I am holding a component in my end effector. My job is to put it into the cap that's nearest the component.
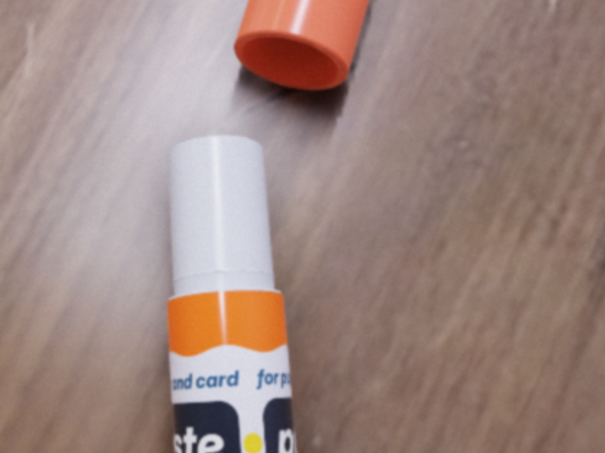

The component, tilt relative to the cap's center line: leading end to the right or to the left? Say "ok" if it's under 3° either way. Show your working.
Leading end at [214, 153]
50 mm back along its center line: [230, 388]
If it were straight, that would be at [144, 377]
The difference has a component of 85.6 px to the right
At about 4.92 px/mm, that's 85.6 / 4.92 = 17.4 mm
Its back end leans asin(17.4 / 50) = 20° that way, so its leading end points to the left
=> Left
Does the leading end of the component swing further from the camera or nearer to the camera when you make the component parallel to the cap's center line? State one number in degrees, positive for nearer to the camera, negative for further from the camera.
+4
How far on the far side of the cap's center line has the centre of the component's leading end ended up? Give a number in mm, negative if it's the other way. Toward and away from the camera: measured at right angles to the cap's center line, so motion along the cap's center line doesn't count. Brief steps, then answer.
Leading end at [214, 153], cap at [289, 63]
Gap along the axis ≈ 22.8 mm
Pushed straight in, it lands at [245, 56]
Its miss has a component of 6.2 px further from the camera
Scale that way ≈ 2.02 px/mm
Offset = 6.2 / 2.02 = 3.1 mm
=> +3.1
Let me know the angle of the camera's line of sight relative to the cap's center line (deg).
65°
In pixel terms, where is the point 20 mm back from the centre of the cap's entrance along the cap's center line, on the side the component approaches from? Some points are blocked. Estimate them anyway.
[262, 149]
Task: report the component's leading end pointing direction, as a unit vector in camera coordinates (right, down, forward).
[-0.05, -0.98, 0.20]
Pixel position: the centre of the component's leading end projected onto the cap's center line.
[259, 162]
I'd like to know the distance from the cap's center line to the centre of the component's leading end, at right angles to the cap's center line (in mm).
10.0 mm
